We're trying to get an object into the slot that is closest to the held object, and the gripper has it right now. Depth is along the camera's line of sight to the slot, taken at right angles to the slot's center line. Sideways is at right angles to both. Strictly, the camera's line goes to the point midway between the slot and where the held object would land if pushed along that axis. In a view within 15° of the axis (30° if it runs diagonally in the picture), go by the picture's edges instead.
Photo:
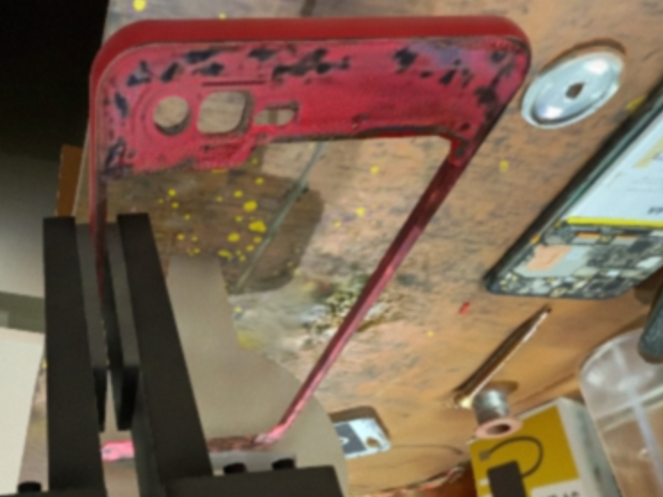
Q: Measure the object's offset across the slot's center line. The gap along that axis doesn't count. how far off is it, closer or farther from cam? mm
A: closer, 4.0 mm

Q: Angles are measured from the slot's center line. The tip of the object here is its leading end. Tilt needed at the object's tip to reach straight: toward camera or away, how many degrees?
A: Away, 2°

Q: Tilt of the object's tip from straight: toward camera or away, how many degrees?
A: Toward, 2°

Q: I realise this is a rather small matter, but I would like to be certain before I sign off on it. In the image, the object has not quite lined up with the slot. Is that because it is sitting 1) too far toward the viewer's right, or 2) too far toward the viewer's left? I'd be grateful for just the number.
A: 2

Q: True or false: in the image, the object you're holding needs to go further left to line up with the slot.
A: False

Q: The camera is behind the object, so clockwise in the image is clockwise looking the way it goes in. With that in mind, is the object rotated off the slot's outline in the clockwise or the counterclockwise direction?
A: It's rotated off in the counterclockwise direction.
